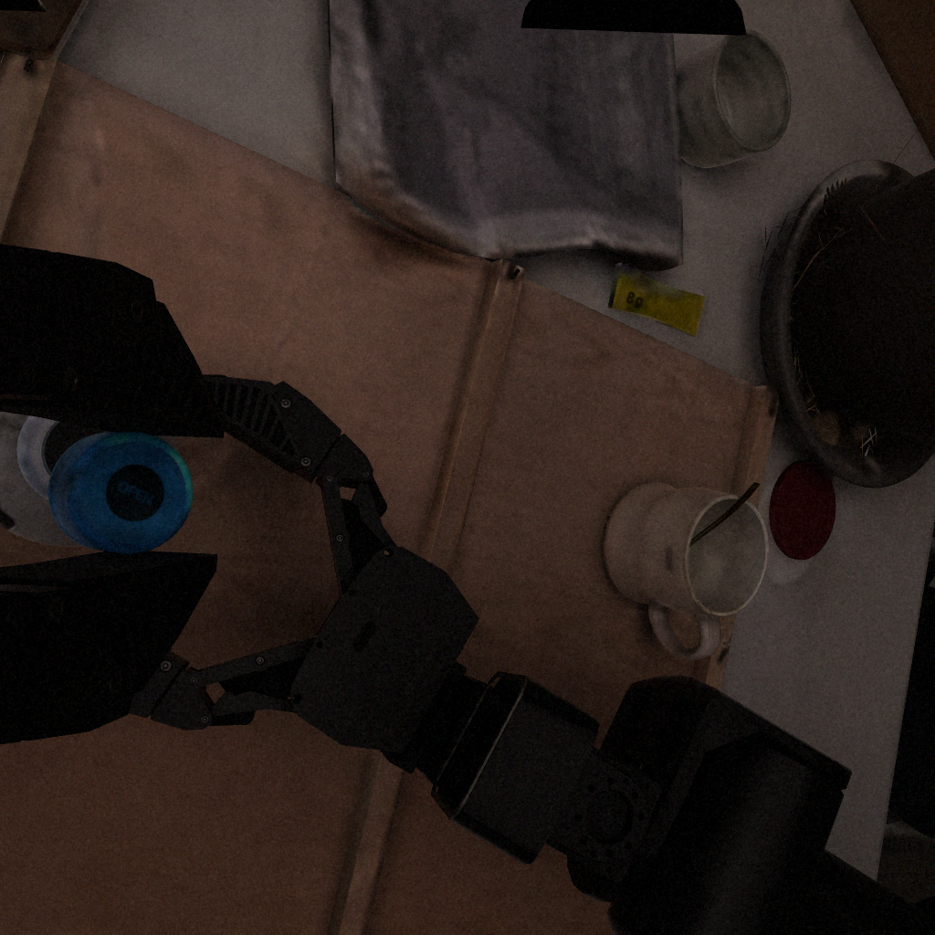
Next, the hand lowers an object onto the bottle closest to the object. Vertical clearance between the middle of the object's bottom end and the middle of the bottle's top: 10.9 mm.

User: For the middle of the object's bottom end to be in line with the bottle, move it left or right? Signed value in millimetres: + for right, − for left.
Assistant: -4.0
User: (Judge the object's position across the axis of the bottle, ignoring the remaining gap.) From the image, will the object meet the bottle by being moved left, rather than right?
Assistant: Yes
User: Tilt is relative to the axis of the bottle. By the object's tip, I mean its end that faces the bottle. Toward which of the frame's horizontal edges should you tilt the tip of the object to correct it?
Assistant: Toward the top edge
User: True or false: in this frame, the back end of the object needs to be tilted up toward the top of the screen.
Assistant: False
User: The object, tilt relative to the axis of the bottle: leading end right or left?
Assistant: left
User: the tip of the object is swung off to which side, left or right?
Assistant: left
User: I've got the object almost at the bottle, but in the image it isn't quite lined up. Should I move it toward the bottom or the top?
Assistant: top
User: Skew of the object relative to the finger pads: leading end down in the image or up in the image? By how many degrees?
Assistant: 0°
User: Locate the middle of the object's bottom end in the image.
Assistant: (112, 491)
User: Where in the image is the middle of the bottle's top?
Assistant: (89, 452)
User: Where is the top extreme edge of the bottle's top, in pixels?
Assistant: (88, 405)
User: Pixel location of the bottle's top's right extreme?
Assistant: (139, 451)
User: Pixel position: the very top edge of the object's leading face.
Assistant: (110, 432)
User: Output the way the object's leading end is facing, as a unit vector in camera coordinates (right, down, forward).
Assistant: [-0.67, 0.00, 0.74]
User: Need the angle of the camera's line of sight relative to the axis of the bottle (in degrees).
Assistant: 6°
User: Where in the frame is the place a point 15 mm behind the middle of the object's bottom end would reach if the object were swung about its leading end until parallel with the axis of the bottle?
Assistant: (120, 495)
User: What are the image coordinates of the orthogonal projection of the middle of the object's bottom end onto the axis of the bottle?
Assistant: (94, 453)
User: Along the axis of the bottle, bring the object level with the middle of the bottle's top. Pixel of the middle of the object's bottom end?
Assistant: (107, 488)
